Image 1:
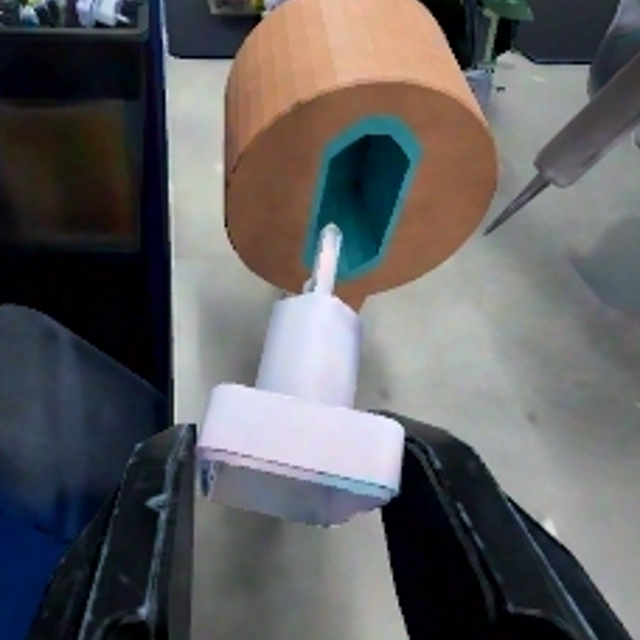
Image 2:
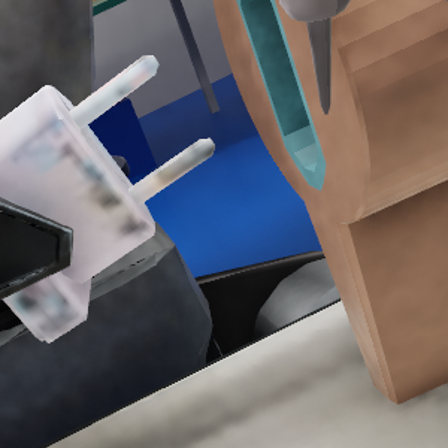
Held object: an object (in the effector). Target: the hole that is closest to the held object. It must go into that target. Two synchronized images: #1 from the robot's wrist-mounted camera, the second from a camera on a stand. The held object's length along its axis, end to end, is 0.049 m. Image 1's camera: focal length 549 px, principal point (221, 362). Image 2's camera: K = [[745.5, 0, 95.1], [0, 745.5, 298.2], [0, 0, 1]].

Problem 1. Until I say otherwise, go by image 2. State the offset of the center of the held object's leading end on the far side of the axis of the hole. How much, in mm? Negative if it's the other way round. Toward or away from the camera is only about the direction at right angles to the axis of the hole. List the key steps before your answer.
Image 2: leading end at (185, 102), hole at (278, 75)
Image 1: leading end at (322, 255), hole at (356, 211)
Let g be the gap along the axis, d the offset away from image 2's camera, and s the offset downward in image 2
s ≈ -2.7 mm
In image 2 it looks 17.0 mm out along the axis: 0.95 g + 0.3 d = 17.0
In image 1 it looks -8.0 mm across the axis (right is positive): -0.98 d - 0.19 s = -8.0
Solving: g = 15.2 mm, d = 8.7 mm
Answer: 8.7
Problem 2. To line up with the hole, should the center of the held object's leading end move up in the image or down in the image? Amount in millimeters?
down, 2.7 mm
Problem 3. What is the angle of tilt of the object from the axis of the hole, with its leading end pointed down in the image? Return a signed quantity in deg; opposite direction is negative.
-11
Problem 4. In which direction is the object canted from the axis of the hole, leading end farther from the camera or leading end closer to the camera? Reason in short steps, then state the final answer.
If it were straight, the object would be seen about 79° from end-on
It's seen about 94° from end-on
Its rear end leans 94 - 79 = 15° farther from the camera, so its leading end points closer to the camera
Answer: closer
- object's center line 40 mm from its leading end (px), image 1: (287, 450)
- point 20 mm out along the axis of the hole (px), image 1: (370, 278)
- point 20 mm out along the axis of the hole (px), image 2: (174, 124)
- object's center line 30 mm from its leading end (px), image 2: (58, 192)
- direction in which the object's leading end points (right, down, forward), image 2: [0.80, -0.52, -0.30]
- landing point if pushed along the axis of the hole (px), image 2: (259, 67)
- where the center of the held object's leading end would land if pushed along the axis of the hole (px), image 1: (315, 206)
